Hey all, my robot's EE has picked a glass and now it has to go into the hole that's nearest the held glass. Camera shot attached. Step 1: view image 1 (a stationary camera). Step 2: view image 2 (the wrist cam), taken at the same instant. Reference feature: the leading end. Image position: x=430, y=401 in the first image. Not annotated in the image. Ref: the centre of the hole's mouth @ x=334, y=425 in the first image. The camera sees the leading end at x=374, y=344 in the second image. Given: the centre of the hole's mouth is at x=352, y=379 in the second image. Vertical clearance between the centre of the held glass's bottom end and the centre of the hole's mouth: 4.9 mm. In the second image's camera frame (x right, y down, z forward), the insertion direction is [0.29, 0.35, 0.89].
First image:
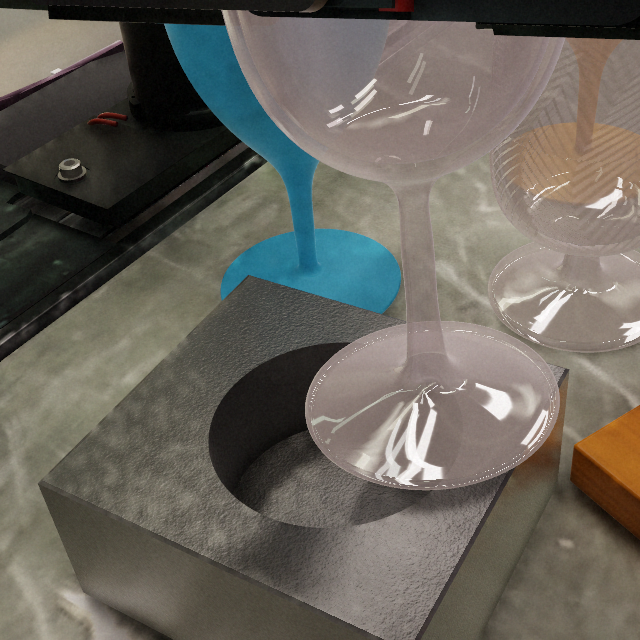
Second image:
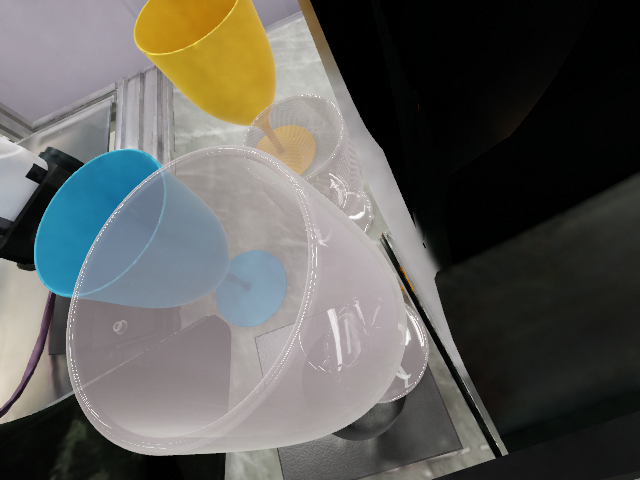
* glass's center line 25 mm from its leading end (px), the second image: x=364, y=341
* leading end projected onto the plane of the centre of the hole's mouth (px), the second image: x=375, y=345

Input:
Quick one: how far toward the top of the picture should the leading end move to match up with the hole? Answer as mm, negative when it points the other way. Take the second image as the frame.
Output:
-21.0

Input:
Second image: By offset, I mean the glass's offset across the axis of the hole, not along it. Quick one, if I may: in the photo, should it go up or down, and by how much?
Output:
Down, 21.0 mm
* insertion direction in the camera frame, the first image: [0.09, 0.77, 0.63]
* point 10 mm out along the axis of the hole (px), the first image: x=331, y=399

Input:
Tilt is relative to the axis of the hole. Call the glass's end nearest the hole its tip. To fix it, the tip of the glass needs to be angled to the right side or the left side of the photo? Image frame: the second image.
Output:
It needs to be angled to the left side.

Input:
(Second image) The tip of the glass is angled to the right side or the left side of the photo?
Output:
It is angled to the right side.
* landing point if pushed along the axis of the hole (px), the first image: x=430, y=414
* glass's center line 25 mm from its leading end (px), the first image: x=424, y=326
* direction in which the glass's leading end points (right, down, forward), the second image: [0.37, 0.36, 0.86]

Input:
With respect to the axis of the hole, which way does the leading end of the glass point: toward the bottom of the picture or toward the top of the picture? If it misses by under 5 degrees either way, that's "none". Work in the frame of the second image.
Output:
none

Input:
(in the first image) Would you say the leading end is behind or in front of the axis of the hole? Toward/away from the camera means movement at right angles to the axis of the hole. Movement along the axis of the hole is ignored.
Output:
behind

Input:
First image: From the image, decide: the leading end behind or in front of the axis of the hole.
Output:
behind
